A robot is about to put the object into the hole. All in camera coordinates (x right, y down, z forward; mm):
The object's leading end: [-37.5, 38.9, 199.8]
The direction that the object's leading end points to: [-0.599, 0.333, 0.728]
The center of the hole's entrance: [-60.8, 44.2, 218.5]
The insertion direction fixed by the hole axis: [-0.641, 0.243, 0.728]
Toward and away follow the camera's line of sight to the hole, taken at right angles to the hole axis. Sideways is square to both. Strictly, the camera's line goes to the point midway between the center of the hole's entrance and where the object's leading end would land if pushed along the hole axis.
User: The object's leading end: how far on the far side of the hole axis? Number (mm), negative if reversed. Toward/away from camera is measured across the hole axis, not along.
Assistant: 5
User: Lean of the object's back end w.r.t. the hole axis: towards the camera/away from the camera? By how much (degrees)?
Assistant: Towards, 2 degrees
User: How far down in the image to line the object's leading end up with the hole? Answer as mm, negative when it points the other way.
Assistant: -2
